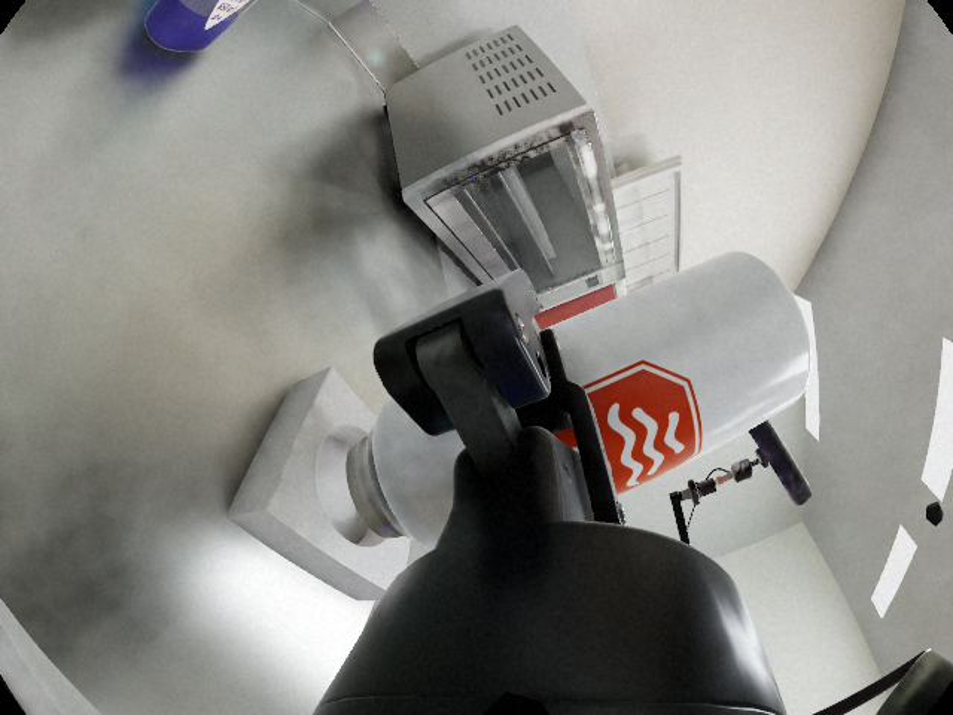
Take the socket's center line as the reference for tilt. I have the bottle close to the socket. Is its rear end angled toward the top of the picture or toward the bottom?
Top
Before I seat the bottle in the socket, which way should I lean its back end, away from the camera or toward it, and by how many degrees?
Toward the camera, by 10 degrees.
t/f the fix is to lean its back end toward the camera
true
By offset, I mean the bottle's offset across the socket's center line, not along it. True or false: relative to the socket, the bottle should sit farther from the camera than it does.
True
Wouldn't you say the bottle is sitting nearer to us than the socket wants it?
Yes
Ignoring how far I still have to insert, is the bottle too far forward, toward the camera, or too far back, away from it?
It's too far forward.
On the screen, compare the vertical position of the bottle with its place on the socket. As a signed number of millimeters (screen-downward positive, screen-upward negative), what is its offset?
+4.5 mm
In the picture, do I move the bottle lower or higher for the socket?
Move it higher in the picture.
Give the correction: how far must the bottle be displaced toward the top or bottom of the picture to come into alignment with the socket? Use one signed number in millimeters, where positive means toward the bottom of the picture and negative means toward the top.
-4.5 mm
